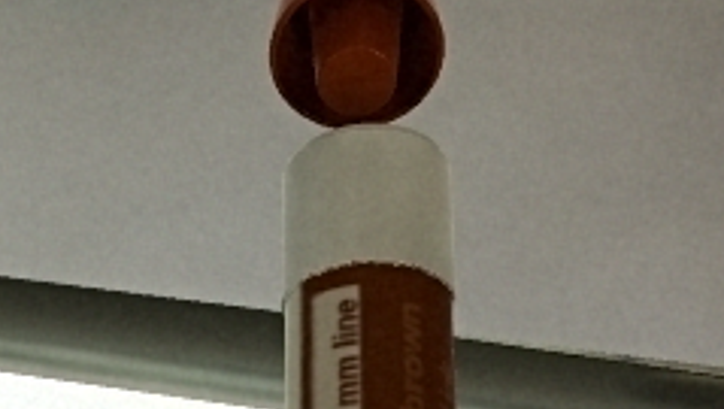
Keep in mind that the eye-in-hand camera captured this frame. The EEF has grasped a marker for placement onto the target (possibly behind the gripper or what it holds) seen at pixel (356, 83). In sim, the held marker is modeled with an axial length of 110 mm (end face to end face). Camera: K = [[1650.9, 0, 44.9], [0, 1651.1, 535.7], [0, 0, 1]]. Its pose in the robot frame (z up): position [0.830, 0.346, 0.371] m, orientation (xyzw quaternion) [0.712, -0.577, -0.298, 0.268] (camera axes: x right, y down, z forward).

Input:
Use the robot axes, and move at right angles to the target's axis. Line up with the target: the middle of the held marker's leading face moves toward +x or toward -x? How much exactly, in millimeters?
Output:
+x, 6.3 mm
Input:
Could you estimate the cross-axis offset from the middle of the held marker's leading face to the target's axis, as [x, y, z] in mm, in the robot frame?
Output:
[6.3, 2.8, 0.0]
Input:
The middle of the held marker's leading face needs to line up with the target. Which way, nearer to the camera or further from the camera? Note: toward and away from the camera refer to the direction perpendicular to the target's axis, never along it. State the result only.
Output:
nearer
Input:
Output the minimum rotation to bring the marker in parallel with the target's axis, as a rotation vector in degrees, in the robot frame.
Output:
[-6, 20, 0]
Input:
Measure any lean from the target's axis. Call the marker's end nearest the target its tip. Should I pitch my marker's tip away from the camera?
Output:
Yes.
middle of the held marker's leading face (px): (365, 170)
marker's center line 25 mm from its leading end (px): (370, 378)
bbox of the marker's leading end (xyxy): [281, 119, 450, 216]
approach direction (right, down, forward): [0.12, -0.73, 0.68]
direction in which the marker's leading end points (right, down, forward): [0.05, -0.92, 0.38]
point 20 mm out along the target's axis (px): (359, 193)
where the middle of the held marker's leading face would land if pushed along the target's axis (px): (364, 137)
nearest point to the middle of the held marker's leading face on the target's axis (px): (357, 115)
